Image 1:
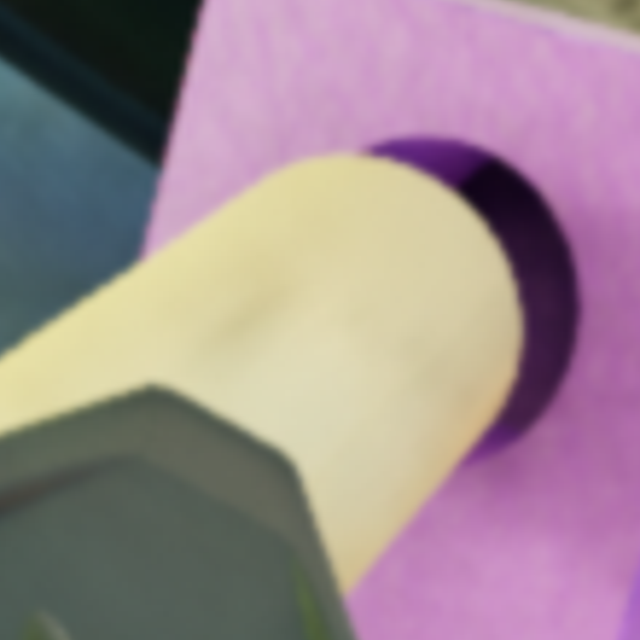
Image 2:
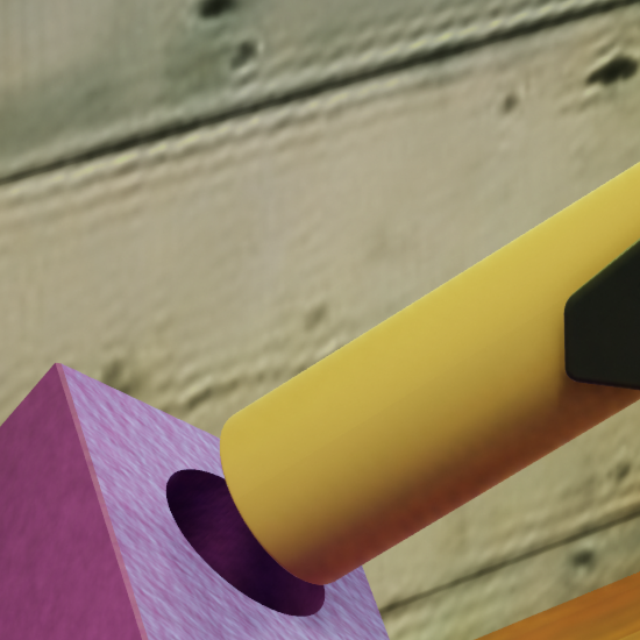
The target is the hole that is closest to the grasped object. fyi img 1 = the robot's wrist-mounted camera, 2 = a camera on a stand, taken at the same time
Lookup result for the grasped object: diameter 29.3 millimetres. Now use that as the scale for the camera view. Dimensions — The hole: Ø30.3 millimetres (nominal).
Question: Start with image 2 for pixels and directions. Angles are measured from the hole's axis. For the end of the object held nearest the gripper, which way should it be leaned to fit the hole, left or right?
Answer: left
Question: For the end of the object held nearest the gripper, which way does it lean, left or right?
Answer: right
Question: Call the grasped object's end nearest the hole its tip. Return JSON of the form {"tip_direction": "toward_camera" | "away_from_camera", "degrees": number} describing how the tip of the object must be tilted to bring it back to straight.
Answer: {"tip_direction": "toward_camera", "degrees": 4}
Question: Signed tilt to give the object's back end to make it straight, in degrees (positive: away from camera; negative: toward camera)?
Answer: +4°
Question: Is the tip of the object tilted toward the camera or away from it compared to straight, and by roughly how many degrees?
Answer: Away from the camera, 4°
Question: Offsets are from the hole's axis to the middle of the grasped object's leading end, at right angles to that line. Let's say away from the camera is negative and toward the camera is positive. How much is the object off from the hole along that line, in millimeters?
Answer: +1.5 mm
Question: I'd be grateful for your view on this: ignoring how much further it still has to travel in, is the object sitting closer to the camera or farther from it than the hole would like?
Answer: closer
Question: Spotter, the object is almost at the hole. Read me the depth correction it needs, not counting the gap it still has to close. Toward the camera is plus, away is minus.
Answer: -1.5 mm
